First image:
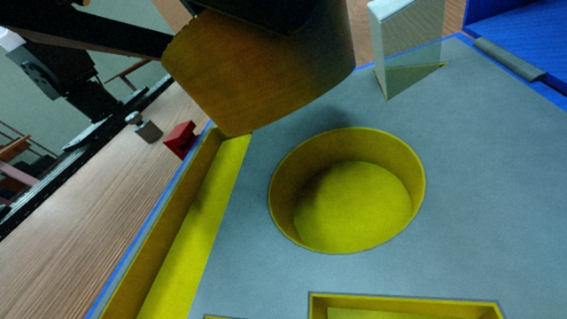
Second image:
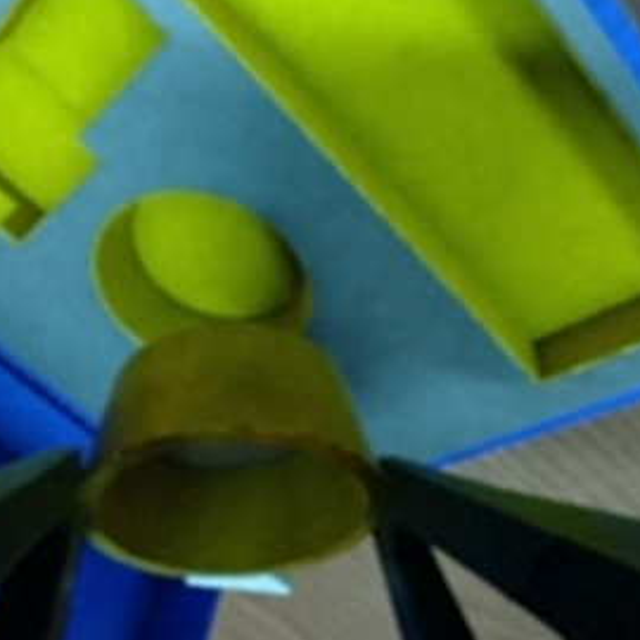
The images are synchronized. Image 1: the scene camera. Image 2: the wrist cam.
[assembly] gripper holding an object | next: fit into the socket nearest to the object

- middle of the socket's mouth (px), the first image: (334, 175)
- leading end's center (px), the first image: (286, 99)
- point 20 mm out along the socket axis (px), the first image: (319, 139)
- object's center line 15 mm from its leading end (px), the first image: (265, 57)
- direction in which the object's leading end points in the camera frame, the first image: [0.46, 0.80, 0.39]
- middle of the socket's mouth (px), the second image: (198, 292)
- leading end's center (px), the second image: (228, 399)
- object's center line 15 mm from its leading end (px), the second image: (230, 462)
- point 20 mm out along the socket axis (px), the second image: (174, 344)
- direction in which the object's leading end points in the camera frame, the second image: [-0.03, -0.67, 0.75]
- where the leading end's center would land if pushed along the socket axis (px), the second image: (257, 308)
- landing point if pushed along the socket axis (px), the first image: (312, 156)
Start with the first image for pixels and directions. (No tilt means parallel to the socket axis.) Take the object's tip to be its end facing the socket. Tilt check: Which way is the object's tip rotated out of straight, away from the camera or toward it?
The tip is rotated 16° toward the camera.
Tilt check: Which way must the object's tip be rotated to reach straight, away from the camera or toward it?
The tip must be rotated 16° away from the camera.
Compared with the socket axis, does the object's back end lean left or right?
left
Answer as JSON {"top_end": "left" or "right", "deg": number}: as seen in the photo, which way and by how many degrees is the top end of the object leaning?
{"top_end": "left", "deg": 2}
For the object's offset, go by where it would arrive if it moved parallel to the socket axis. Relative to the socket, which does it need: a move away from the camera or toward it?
toward
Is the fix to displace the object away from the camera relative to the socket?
No
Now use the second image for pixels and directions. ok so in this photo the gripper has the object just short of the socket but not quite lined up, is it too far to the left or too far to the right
too far to the right
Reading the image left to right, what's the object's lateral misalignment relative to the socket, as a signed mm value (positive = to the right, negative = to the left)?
+15.8 mm
